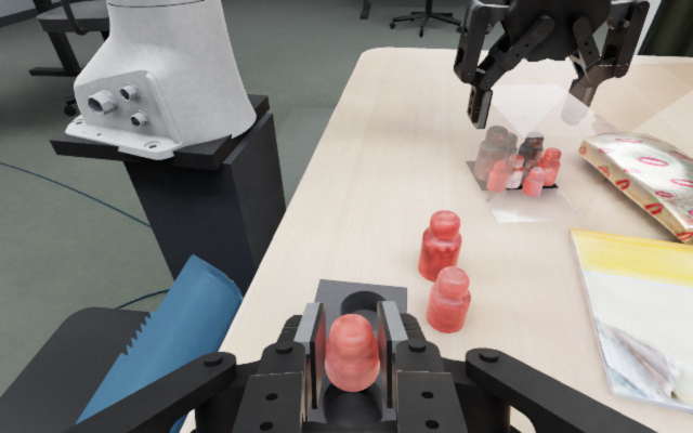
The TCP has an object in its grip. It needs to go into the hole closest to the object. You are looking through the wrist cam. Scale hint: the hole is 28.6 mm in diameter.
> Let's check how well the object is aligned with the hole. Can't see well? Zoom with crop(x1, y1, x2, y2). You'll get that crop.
crop(270, 273, 430, 433)
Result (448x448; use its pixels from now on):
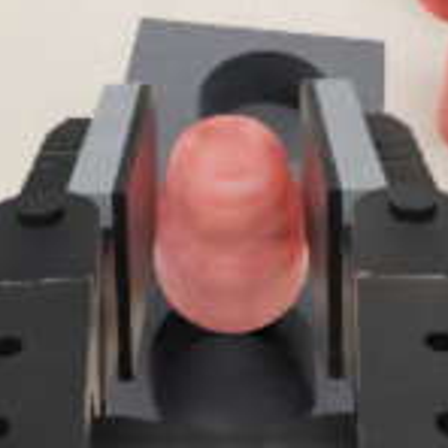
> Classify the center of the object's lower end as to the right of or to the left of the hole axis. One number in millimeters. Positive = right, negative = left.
-0.3
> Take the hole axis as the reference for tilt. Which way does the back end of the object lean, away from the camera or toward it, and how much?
Toward the camera, 5 degrees.
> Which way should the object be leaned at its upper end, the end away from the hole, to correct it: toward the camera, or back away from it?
Back away from it
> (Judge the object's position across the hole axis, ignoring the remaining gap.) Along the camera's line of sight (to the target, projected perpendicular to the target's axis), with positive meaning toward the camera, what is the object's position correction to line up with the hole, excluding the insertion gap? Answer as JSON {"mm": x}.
{"mm": 3.0}
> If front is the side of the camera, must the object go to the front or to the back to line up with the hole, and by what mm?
To the front, 3.0 mm.
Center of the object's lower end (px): x=231, y=257
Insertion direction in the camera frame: [0.01, 0.78, 0.62]
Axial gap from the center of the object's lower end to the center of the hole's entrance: 27.4 mm
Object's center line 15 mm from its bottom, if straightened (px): x=231, y=199
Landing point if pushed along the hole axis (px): x=232, y=346
